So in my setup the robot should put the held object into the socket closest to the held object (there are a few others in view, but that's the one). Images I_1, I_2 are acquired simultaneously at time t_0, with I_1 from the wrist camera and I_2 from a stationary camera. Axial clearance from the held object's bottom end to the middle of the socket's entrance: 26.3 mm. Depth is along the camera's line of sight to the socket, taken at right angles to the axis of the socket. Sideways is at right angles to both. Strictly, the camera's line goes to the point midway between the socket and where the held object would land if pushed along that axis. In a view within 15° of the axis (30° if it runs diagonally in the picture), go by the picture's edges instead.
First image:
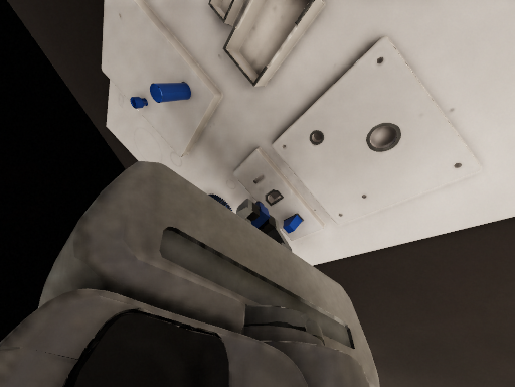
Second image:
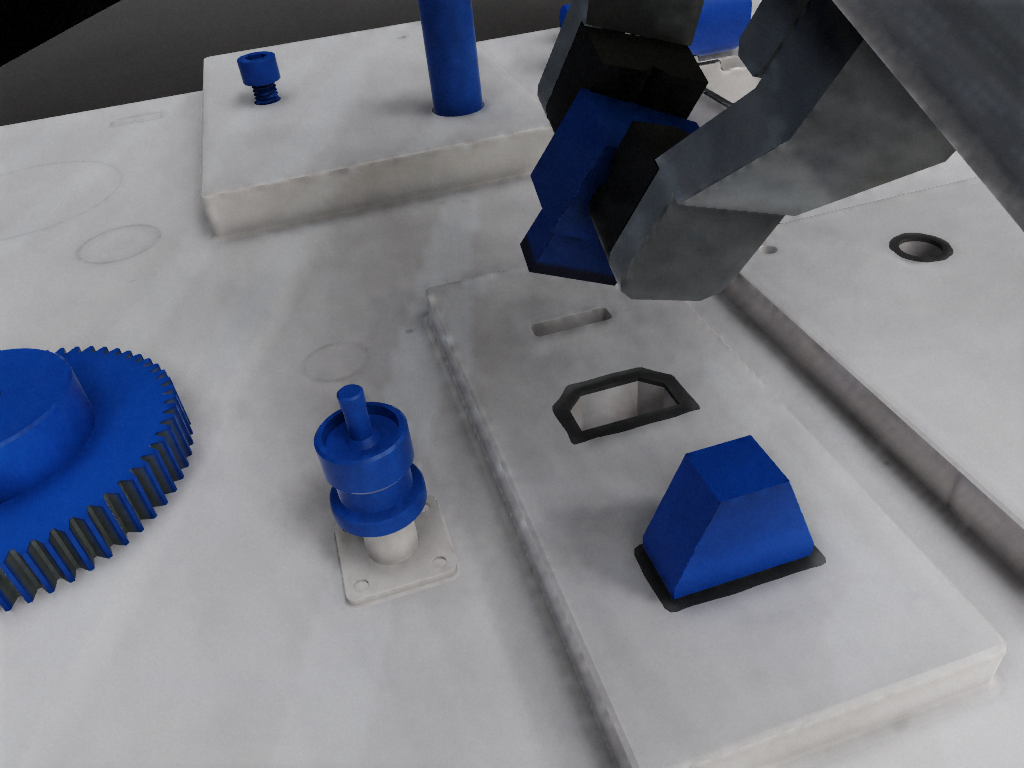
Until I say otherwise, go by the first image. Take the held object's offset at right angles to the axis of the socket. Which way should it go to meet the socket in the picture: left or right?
Right
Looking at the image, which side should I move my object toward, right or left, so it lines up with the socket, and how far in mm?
Right, 8 mm
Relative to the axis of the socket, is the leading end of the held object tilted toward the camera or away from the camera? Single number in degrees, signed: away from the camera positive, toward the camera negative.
22
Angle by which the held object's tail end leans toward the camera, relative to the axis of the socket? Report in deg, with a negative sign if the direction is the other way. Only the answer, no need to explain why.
22
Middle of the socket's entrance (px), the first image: (273, 197)
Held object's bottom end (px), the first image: (255, 206)
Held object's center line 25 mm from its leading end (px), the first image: (257, 220)
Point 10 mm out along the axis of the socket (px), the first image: (269, 201)
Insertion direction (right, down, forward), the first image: [0.45, -0.48, 0.75]
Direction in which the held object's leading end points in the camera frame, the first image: [-0.09, -0.45, 0.89]
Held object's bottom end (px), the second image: (566, 260)
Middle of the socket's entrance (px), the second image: (620, 400)
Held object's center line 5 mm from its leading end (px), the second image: (581, 238)
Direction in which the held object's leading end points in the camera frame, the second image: [-0.43, 0.58, 0.69]
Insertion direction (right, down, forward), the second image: [0.09, 0.78, 0.62]
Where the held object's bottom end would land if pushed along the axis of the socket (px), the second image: (573, 386)
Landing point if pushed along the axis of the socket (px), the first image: (265, 195)
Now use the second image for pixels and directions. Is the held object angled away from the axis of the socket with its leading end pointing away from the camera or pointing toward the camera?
Away
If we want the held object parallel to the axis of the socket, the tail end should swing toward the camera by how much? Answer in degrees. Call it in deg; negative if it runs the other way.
-10
